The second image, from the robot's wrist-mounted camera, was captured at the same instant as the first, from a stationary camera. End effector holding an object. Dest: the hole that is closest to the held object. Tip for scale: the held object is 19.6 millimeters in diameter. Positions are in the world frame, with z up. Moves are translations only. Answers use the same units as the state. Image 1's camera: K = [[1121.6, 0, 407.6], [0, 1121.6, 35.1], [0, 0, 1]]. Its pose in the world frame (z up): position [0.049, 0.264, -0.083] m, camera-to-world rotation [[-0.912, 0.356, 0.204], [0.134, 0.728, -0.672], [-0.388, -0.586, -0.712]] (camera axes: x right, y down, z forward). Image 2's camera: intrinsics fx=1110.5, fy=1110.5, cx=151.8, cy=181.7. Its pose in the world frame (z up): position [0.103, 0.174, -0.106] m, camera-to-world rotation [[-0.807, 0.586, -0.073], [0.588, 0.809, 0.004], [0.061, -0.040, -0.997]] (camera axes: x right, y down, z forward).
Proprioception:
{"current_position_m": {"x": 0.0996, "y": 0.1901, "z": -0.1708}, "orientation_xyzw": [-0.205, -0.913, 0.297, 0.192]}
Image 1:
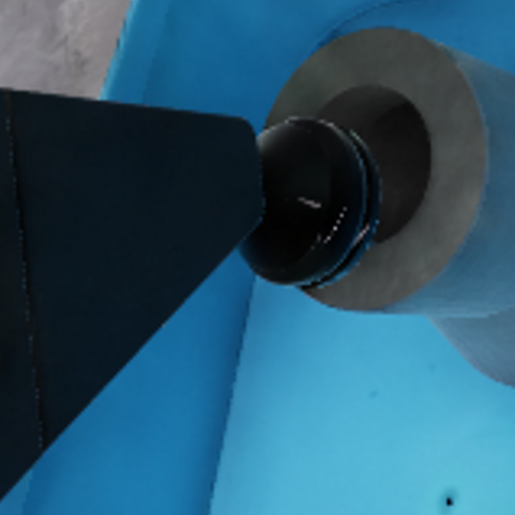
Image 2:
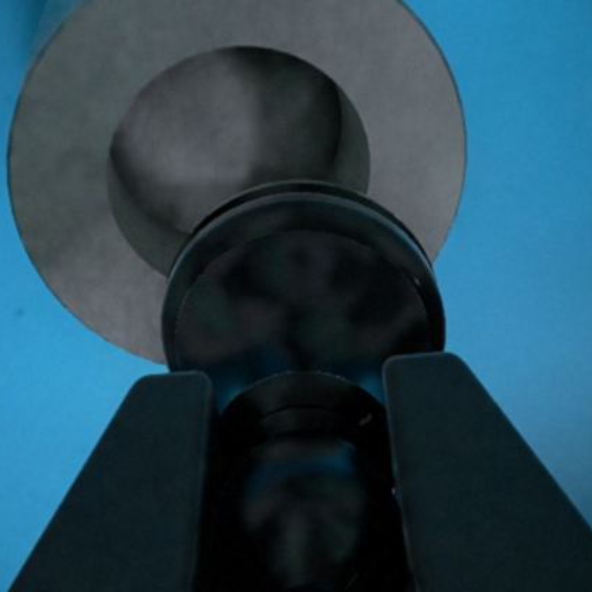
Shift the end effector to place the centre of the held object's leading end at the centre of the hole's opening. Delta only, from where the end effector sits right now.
{"x": -0.0028, "y": -0.0097, "z": -0.0076}

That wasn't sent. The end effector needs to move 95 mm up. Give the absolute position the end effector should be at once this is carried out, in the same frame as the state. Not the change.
{"x": 0.0996, "y": 0.1901, "z": -0.0758}
